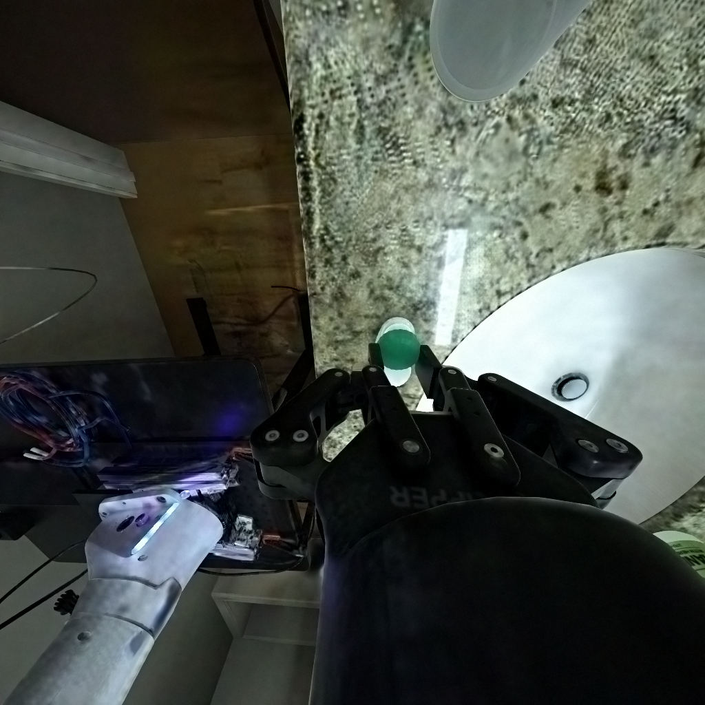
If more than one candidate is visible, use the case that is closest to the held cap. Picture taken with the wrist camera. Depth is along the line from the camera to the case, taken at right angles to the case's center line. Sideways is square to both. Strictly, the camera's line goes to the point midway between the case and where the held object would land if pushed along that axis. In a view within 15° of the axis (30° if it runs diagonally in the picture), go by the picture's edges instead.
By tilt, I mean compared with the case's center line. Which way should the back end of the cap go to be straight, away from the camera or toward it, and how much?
Toward the camera, 13 degrees.
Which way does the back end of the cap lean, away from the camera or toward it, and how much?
Away from the camera, 13 degrees.
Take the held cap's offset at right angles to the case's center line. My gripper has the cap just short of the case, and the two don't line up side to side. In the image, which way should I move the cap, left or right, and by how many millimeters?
Right, 2.5 mm
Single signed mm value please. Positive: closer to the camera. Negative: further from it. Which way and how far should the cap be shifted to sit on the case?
-1.8
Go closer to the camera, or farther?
Farther.
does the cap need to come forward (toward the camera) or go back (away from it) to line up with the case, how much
back, 1.8 mm
